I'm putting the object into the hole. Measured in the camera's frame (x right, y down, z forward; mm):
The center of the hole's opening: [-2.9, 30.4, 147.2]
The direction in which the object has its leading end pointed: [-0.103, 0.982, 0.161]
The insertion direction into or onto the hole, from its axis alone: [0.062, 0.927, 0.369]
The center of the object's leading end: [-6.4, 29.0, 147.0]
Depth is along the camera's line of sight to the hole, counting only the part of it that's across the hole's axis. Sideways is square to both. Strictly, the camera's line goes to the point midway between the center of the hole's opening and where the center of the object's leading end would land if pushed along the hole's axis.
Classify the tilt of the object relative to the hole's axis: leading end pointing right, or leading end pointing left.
Left
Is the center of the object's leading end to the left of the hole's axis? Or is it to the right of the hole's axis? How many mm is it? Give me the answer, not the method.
Left, 3.3 mm
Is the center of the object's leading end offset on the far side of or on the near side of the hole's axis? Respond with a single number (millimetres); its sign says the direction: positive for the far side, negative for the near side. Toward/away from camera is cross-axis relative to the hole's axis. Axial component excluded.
0.6
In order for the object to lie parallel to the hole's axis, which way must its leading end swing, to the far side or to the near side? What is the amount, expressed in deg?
Far side, 12 degrees
